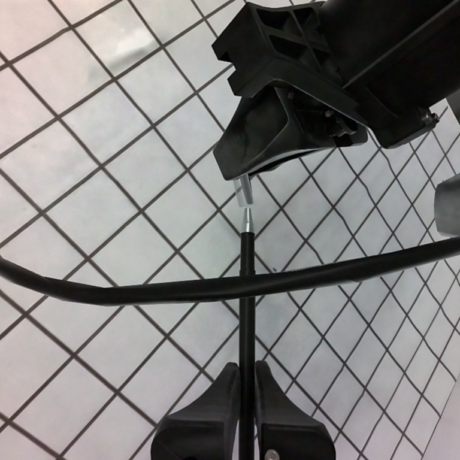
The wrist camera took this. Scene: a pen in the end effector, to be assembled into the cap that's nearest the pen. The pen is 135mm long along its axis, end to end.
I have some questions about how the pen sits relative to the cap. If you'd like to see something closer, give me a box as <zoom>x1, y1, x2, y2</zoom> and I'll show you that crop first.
<zoom>210, 170, 310, 270</zoom>
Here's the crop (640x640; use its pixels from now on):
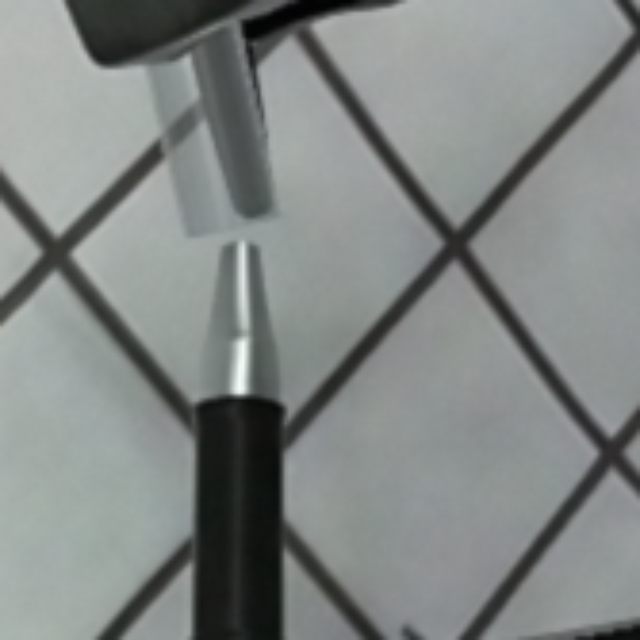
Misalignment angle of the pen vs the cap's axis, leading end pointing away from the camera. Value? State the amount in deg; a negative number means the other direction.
20
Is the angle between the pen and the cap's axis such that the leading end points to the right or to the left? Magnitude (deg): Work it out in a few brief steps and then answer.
Leading end at x=240, y=245
30 mm back along its center line: x=238, y=566
If it were straight, that would be at x=313, y=559
The difference has a component of 72.3 px to the left
At about 11.0 px/mm, that's 72.3 / 11.0 = 6.6 mm
Its back end leans asin(6.6 / 30) = 13° that way, so its leading end points to the right
Answer: right, 13°
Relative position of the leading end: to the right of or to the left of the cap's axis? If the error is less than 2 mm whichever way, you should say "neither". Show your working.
Leading end at x=240, y=245, cap at x=233, y=228
Gap along the axis ≈ 1.6 mm
Pushed straight in, it lands at x=236, y=228
Its miss has a component of 2.5 px to the right
Scale that way ≈ 10.66 px/mm
Offset = 2.5 / 10.66 = 0.2 mm
Answer: neither
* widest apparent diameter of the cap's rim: 93 px
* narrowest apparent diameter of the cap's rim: 1 px
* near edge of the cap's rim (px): x=233, y=228
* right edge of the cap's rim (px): x=279, y=217
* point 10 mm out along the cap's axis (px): x=257, y=329
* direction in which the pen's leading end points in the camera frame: [0.02, -0.97, 0.25]
